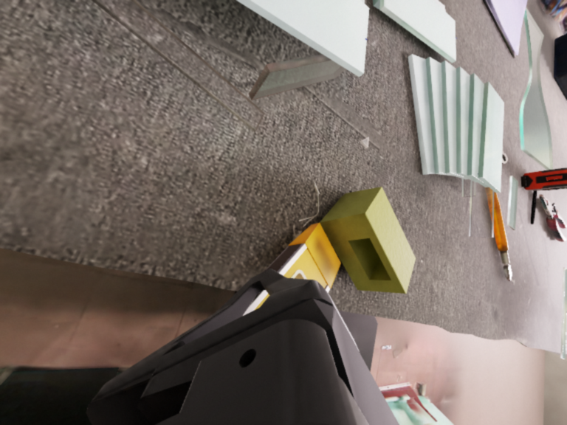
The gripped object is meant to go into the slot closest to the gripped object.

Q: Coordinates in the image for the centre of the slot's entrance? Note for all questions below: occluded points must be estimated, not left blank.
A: [369, 260]
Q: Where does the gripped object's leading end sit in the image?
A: [326, 243]
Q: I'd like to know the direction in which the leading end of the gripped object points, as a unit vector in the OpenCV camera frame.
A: [0.56, -0.45, 0.69]
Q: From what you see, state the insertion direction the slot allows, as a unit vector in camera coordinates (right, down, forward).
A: [0.57, -0.51, 0.64]
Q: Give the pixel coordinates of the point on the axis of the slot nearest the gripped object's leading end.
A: [365, 268]
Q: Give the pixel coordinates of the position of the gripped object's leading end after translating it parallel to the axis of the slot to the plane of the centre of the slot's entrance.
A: [331, 237]
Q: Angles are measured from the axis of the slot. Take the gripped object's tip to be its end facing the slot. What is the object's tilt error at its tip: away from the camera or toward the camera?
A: The tip is off by 4° away from the camera.
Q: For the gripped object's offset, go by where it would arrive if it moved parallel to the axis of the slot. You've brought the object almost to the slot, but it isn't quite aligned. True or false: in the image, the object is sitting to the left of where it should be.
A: True
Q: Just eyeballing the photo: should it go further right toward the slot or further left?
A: It should go further right.
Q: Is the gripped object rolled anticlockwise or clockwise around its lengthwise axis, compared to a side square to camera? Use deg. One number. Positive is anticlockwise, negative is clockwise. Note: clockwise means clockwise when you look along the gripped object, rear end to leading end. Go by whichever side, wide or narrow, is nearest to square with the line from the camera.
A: -34
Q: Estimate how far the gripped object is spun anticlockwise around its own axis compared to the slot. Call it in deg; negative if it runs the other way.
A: 0
